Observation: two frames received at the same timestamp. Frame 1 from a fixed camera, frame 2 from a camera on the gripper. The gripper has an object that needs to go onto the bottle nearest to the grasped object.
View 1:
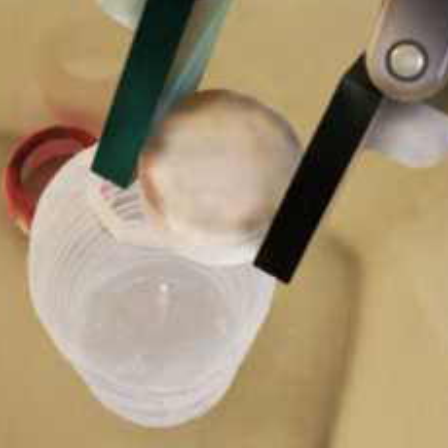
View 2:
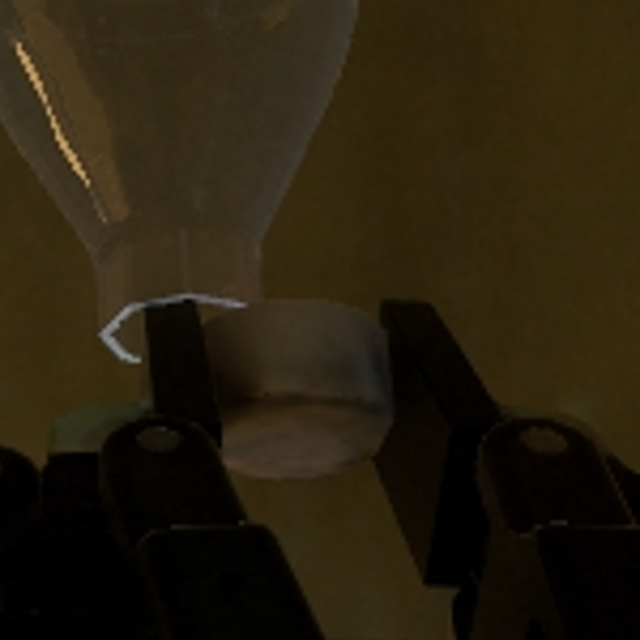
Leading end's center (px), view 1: (218, 192)
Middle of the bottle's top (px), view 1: (147, 173)
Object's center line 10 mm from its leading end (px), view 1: (221, 168)
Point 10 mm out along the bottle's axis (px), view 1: (146, 152)
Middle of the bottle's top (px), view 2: (181, 332)
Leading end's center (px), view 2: (284, 347)
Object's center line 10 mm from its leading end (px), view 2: (288, 413)
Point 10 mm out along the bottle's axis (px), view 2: (186, 399)
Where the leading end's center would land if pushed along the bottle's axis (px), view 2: (281, 323)
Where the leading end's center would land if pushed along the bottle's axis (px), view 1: (217, 199)

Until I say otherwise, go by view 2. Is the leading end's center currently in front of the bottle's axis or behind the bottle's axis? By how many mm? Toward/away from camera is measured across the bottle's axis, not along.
In front, 0.2 mm

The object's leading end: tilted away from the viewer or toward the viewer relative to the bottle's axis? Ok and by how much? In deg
Away, 4°

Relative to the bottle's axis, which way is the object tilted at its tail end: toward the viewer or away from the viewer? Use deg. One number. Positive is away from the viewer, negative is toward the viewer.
-4

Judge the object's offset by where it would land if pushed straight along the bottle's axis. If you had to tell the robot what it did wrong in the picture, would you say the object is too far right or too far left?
I'd say it's too far right.

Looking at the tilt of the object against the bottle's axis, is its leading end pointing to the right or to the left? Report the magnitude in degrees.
Right, 2°

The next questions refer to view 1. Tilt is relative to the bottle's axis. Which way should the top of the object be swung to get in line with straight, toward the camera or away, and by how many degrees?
Toward the camera, 4°
